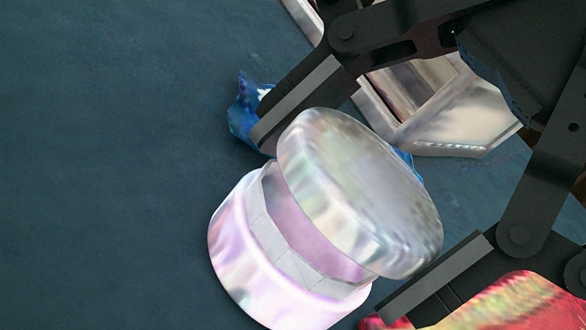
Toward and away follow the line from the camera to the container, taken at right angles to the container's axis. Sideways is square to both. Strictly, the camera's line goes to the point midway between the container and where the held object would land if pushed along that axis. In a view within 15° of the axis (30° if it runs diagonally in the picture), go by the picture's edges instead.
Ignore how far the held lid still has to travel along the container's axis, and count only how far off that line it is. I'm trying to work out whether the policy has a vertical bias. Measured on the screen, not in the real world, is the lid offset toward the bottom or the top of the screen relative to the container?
Bottom

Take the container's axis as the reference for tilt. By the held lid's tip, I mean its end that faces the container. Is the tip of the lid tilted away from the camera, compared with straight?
No

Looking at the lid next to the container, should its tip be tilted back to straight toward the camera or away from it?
Its tip should be tilted back away from the camera.

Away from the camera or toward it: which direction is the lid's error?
Toward the camera.

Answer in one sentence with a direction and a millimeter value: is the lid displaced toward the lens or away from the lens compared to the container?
It is displaced 9.6 mm toward the lens.

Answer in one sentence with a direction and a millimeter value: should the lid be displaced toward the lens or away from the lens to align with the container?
It should be displaced 9.6 mm away from the lens.
